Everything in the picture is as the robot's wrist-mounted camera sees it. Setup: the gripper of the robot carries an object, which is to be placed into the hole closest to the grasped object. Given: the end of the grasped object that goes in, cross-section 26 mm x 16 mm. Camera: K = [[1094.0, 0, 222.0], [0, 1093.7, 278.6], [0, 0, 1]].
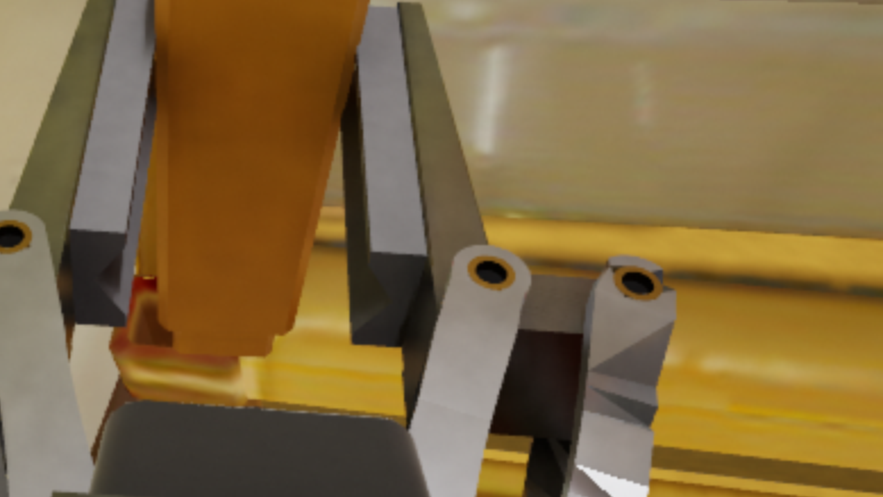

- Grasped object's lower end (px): (223, 328)
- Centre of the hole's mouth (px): (179, 320)
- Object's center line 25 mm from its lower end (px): (227, 283)
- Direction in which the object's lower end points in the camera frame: [-0.05, 0.48, 0.87]
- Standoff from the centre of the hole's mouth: 4.9 mm
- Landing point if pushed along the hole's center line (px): (224, 336)
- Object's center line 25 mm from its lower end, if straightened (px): (213, 282)

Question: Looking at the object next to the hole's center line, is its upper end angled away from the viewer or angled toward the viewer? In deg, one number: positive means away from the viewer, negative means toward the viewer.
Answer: -2.3

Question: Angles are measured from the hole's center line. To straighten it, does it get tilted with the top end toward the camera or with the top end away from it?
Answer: Top away

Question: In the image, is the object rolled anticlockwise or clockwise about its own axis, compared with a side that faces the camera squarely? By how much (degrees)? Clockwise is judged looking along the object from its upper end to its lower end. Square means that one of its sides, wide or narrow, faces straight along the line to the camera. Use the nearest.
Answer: 3.9° anticlockwise

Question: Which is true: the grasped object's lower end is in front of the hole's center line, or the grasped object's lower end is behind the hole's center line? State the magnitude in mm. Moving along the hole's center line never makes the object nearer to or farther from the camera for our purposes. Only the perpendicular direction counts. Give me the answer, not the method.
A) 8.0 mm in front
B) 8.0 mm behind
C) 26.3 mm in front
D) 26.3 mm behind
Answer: A

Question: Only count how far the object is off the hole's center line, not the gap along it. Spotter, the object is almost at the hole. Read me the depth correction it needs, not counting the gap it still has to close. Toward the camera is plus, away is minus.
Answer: -8.0 mm

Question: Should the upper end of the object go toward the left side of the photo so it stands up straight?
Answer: Yes

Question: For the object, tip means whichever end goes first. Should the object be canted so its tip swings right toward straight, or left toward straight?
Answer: Right

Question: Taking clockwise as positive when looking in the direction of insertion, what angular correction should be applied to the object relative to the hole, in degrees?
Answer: 7.7°
